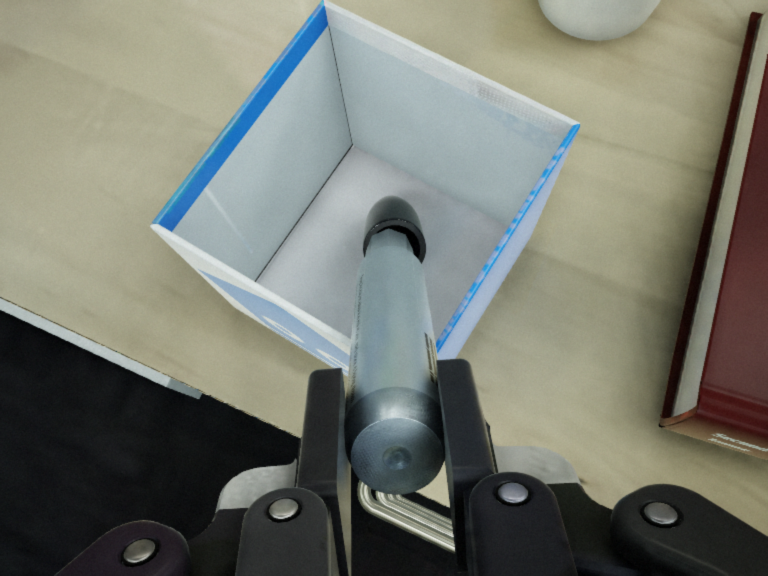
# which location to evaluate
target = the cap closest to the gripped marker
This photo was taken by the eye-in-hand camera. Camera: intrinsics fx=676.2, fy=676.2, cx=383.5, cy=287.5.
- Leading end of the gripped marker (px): (389, 251)
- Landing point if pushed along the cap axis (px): (389, 250)
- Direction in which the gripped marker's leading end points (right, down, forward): [0.00, -0.38, 0.92]
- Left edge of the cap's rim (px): (369, 251)
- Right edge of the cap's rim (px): (420, 247)
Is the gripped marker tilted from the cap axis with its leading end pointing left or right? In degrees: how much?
Right, 1°
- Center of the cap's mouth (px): (394, 249)
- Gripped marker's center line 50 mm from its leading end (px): (390, 310)
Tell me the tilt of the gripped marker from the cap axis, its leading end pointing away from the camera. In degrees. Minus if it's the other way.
-1
